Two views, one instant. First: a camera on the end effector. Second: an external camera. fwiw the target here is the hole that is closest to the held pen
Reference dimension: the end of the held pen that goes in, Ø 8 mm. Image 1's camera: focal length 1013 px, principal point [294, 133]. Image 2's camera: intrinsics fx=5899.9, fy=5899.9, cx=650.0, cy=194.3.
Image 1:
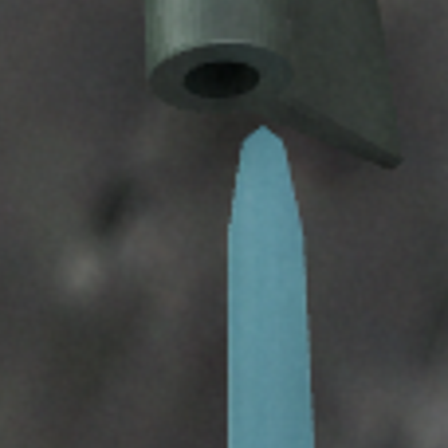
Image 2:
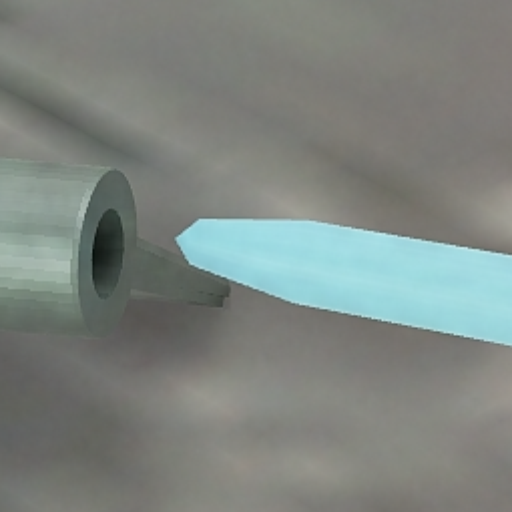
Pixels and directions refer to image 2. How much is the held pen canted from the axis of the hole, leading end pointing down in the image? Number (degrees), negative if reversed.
-5.1

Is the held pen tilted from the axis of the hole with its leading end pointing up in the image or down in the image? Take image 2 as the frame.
Up

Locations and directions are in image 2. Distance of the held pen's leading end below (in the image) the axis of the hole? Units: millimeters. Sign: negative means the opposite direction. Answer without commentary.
-2.0

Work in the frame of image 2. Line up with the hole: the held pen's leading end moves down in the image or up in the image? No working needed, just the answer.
Down

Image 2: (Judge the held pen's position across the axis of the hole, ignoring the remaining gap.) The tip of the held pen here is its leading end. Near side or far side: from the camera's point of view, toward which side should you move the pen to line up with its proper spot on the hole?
Near side

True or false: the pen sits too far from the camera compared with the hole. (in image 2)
True
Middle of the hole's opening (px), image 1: [221, 80]
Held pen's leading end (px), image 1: [262, 125]
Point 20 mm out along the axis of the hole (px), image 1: [234, 248]
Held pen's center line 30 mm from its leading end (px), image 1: [269, 400]
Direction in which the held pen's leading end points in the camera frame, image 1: [-0.04, -0.93, 0.37]
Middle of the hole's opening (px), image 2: [107, 253]
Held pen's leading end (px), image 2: [175, 238]
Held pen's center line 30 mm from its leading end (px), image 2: [470, 293]
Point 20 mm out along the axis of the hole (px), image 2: [306, 271]
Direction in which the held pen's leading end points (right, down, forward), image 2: [-0.95, -0.17, 0.24]
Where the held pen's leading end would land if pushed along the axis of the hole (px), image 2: [123, 234]
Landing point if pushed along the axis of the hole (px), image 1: [258, 83]

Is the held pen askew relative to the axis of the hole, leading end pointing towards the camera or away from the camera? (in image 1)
Towards

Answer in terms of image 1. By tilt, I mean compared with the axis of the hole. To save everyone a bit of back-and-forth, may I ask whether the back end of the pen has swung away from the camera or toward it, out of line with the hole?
Away
